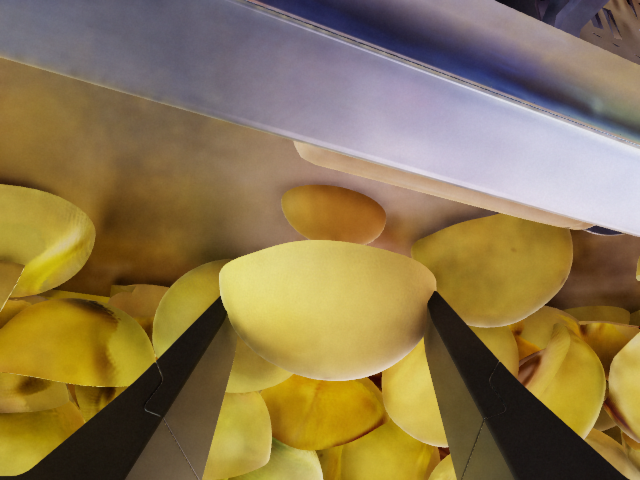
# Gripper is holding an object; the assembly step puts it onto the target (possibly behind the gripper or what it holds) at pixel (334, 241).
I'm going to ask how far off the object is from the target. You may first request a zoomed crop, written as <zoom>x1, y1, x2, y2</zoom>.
<zoom>160, 150, 480, 470</zoom>
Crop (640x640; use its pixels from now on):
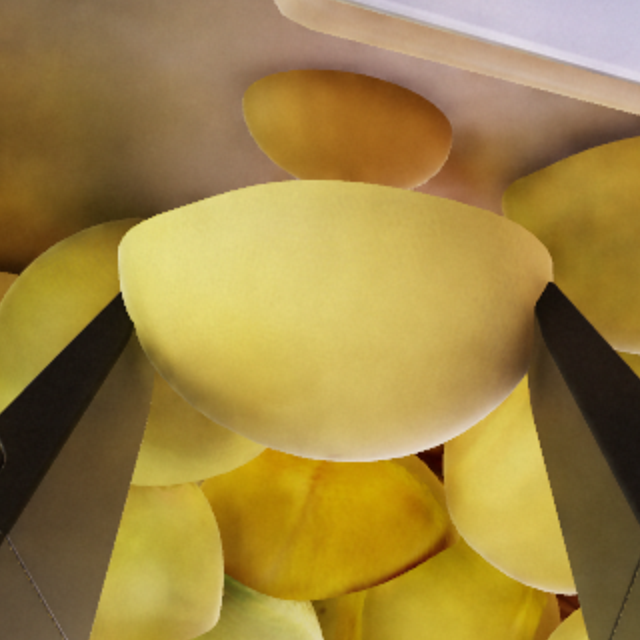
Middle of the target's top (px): (348, 182)
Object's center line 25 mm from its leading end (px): (343, 428)
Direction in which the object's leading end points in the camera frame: [-0.01, -0.89, 0.45]
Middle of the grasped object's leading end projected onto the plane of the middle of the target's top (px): (338, 160)
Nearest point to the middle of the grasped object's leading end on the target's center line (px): (350, 289)

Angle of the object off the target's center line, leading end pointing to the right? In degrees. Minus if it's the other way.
-1

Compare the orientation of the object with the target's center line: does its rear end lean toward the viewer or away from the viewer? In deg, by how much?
Away, 2°

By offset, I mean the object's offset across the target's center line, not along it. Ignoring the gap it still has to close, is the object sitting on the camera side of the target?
Yes
